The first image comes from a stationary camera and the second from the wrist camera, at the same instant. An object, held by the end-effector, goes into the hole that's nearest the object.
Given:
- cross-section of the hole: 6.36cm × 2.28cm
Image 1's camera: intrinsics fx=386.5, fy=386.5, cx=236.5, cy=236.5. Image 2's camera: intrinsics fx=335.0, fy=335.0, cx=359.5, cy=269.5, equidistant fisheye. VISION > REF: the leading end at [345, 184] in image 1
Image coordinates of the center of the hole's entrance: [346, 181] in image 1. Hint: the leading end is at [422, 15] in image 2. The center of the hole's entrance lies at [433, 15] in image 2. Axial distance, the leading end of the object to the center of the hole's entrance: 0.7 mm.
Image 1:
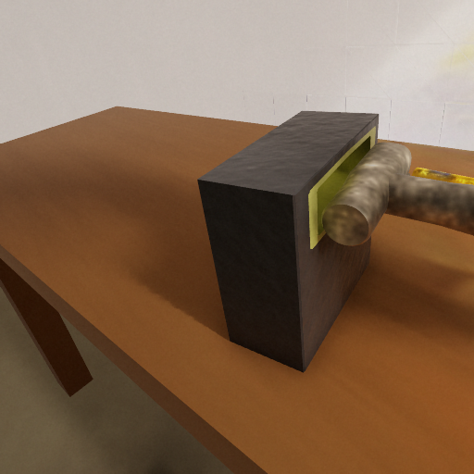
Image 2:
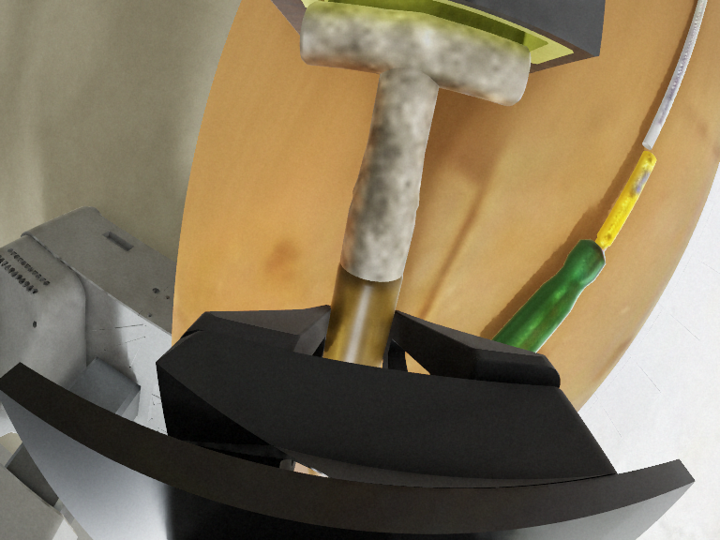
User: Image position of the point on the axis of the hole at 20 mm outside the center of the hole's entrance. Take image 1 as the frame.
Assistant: [392, 187]

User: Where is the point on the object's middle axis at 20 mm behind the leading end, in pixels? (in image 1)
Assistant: [392, 193]

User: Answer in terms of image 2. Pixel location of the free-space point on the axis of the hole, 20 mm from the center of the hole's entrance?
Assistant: [420, 77]

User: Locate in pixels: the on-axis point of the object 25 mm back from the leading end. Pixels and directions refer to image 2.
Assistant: [406, 94]

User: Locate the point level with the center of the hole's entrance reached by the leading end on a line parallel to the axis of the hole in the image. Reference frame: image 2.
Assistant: [422, 13]

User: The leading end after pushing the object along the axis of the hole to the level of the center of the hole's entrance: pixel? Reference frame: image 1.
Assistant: [344, 184]

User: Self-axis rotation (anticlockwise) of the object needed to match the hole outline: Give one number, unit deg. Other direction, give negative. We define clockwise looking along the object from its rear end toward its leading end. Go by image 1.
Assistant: -1

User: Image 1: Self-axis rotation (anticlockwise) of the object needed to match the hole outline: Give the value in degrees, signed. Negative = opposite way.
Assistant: -1

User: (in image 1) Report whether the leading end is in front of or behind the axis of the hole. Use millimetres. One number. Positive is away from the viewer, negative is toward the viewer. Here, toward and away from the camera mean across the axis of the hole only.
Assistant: -2.6

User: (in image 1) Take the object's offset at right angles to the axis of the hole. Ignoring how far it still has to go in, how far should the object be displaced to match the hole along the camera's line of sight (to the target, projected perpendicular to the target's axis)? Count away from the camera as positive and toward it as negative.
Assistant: +2.6 mm

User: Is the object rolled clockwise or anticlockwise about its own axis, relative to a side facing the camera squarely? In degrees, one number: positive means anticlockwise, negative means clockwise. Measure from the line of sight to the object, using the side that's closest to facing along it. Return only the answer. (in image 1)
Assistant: 29

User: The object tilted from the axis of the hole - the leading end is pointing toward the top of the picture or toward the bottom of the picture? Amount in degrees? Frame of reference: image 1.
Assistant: 3° up

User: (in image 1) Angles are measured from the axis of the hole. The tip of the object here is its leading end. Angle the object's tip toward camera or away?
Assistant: away

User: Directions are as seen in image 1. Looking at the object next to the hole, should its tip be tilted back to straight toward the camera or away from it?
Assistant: Its tip should be tilted back away from the camera.

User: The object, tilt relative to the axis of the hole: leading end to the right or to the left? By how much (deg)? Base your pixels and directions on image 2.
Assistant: 1° left
